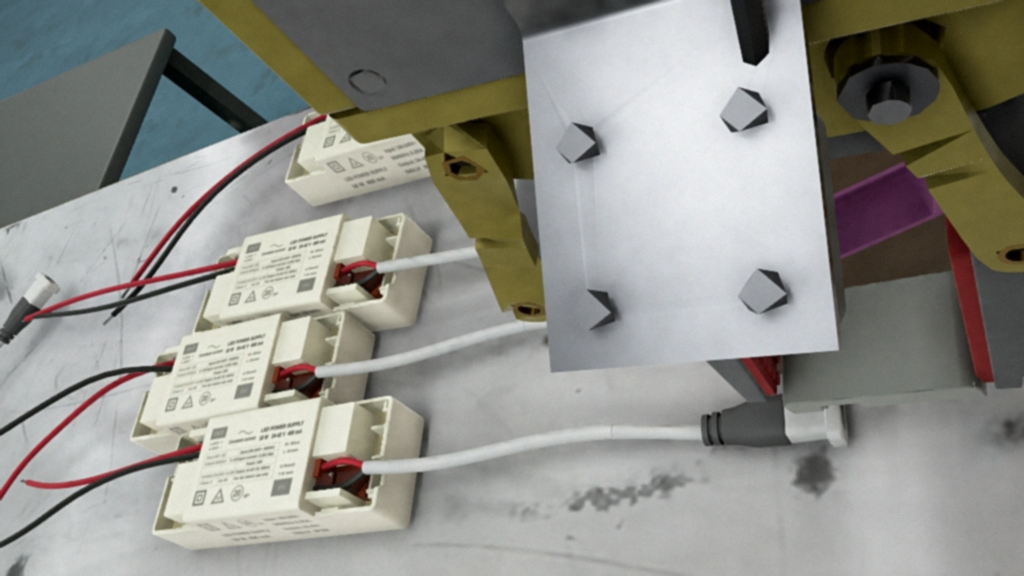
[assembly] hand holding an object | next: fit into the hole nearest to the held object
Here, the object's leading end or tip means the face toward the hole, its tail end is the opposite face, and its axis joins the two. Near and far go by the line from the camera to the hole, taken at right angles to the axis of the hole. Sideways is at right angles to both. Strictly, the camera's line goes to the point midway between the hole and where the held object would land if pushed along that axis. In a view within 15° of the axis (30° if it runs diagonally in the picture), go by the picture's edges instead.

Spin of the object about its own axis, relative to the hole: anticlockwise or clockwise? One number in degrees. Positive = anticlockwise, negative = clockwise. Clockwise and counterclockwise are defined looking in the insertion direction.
+8
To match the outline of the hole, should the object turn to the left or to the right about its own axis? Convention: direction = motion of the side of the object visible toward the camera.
Right
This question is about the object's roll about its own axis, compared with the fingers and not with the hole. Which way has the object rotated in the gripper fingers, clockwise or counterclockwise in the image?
Counterclockwise
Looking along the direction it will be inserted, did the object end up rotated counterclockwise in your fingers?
Yes
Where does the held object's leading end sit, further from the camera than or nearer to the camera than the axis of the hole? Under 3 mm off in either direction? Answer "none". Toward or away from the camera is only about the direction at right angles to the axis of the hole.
none
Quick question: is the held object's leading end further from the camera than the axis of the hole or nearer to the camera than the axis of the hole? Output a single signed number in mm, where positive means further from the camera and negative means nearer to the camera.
-0.5
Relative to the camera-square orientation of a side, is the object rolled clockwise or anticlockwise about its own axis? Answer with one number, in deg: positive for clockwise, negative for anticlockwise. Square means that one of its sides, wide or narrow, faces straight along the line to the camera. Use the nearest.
-16
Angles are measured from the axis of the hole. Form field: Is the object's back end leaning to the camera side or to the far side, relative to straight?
The back end leans 10° to the far side.
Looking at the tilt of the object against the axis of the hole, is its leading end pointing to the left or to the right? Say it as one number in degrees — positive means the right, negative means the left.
+20
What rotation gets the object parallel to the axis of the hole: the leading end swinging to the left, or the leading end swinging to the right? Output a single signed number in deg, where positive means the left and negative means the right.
+20
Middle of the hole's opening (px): (841,226)
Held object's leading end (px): (877,296)
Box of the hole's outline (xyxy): [744, 161, 933, 283]
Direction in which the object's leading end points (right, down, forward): [0.07, -0.93, 0.36]
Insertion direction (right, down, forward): [-0.15, -0.77, 0.63]
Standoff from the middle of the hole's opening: 22.0 mm
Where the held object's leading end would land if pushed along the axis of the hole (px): (841,224)
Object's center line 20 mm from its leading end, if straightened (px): (914,371)
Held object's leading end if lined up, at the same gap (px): (877,298)
